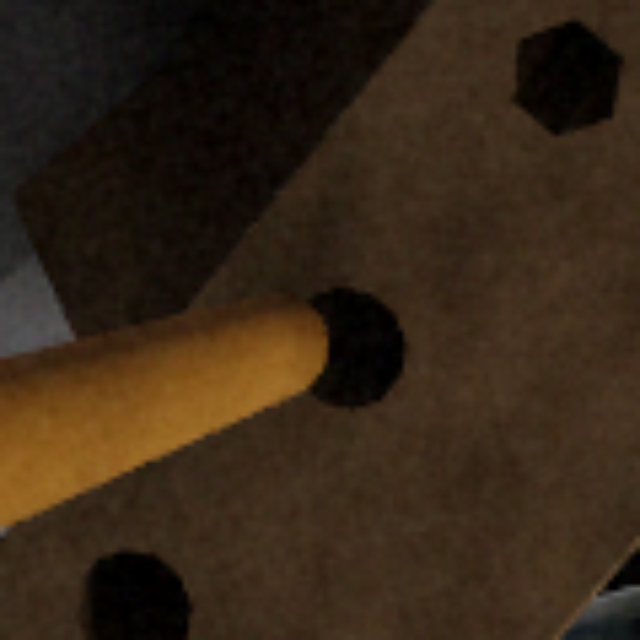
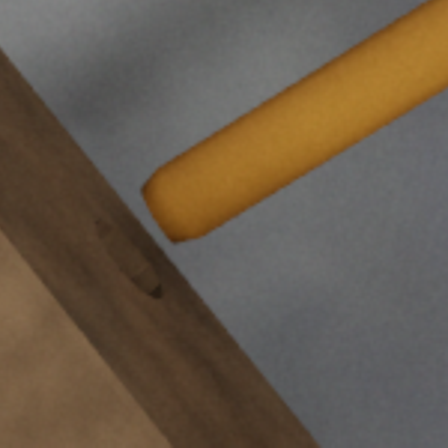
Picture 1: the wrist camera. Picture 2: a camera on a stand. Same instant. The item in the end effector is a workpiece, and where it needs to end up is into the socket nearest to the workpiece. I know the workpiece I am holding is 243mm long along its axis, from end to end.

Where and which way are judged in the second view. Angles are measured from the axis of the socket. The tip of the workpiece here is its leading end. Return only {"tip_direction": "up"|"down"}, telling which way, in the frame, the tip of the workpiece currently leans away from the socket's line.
{"tip_direction": "up"}
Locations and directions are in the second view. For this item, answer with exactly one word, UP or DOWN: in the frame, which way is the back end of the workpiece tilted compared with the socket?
DOWN
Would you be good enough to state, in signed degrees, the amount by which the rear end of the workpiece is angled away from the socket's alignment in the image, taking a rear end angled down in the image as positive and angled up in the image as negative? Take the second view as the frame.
+9°
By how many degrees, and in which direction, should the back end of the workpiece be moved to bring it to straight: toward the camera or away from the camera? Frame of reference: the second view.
5°, toward the camera
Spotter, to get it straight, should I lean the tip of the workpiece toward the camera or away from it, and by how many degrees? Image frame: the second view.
Away from the camera, 5°
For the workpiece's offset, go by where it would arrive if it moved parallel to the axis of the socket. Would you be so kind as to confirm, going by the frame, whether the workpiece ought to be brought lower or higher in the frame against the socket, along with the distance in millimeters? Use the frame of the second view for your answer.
Lower, 1.1 mm
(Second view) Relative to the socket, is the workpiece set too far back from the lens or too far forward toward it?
Too far back from the lens, 3.4 mm.
